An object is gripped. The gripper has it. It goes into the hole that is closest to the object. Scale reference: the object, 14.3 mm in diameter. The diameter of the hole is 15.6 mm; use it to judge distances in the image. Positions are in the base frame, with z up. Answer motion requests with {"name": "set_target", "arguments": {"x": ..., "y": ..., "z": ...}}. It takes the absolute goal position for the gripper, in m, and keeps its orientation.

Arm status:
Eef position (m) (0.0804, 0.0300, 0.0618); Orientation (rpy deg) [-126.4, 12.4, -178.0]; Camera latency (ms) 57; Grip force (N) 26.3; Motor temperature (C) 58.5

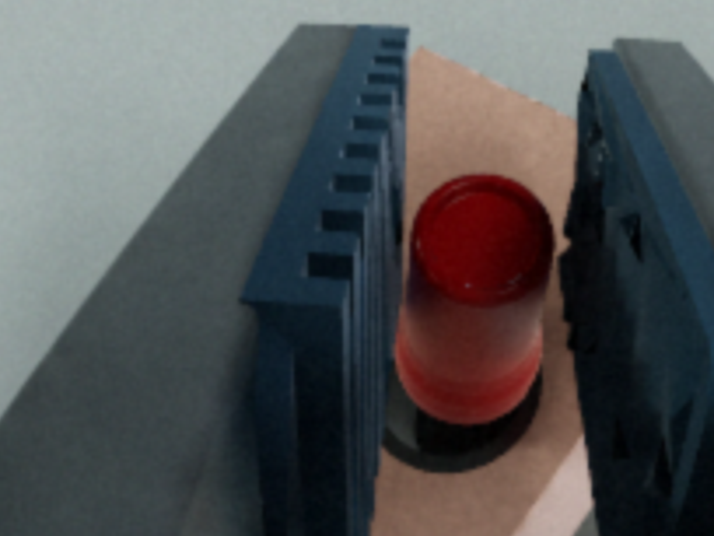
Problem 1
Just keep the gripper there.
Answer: {"name": "set_target", "arguments": {"x": 0.0804, "y": 0.0300, "z": 0.0618}}
